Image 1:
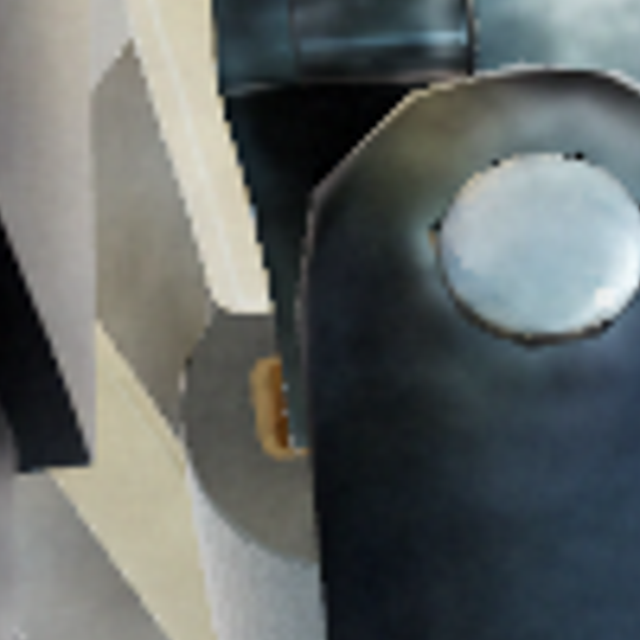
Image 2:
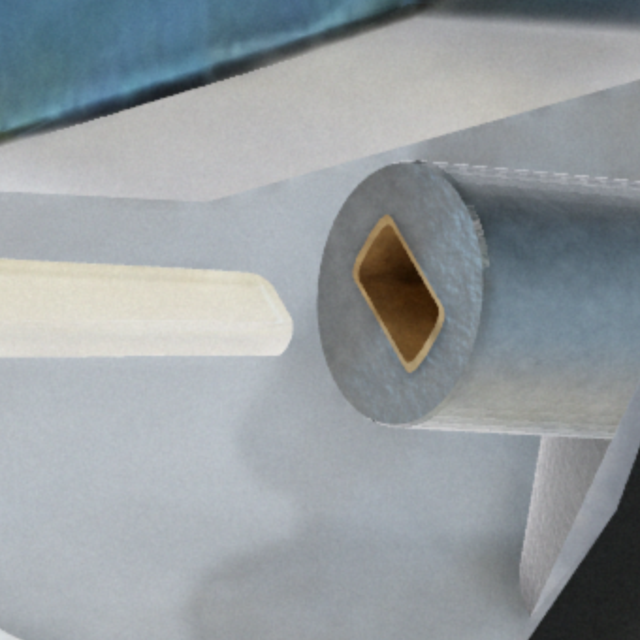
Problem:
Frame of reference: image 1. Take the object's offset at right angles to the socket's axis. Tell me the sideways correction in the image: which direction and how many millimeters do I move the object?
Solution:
Right, 4 mm

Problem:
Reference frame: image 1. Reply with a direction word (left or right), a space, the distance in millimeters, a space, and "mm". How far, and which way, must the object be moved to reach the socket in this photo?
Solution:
right 4 mm

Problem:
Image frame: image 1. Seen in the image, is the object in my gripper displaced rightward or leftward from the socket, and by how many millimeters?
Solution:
Leftward, 4 mm
